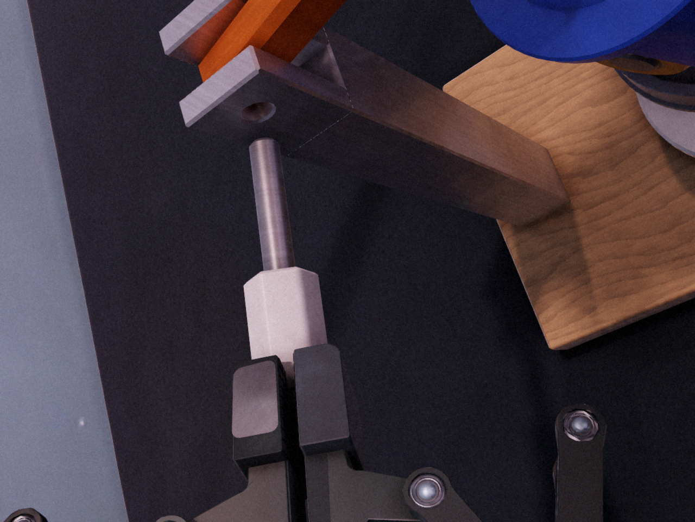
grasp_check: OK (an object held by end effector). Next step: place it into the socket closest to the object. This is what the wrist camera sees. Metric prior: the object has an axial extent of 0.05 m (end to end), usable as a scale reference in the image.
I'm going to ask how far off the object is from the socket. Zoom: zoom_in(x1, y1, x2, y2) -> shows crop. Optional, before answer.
zoom_in(140, 30, 390, 280)
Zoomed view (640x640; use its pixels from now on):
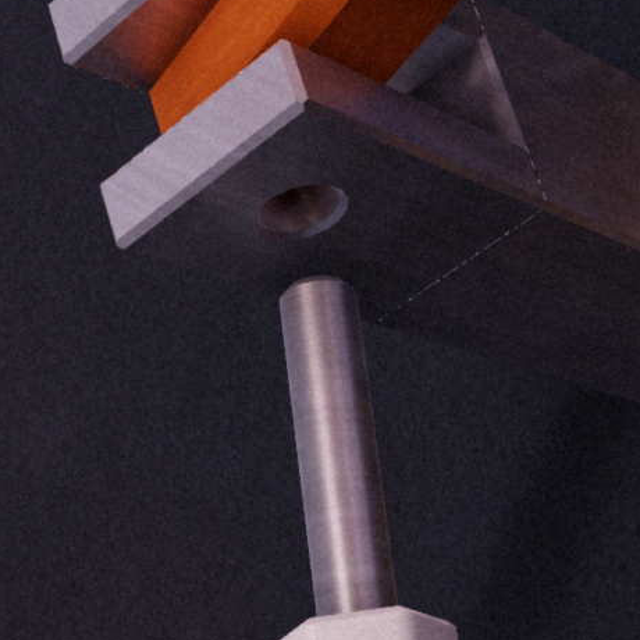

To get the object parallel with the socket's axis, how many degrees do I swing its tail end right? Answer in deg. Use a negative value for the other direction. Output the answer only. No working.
9

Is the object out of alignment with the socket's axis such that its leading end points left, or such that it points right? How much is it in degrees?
right, 9°

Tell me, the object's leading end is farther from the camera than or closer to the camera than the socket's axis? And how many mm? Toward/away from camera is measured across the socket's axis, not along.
farther, 5.6 mm

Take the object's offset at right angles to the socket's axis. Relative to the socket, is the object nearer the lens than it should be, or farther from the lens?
Farther

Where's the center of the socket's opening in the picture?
[299, 211]

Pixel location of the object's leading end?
[316, 287]

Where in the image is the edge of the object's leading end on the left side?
[278, 293]

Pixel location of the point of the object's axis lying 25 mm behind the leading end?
[355, 594]

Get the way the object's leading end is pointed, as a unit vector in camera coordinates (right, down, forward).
[-0.14, -0.95, 0.29]

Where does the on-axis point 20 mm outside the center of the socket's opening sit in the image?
[374, 446]

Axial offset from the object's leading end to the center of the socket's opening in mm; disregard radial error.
3.6 mm

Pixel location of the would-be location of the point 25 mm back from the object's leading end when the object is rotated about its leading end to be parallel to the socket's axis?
[408, 579]

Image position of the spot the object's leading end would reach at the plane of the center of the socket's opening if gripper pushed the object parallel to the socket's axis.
[304, 248]
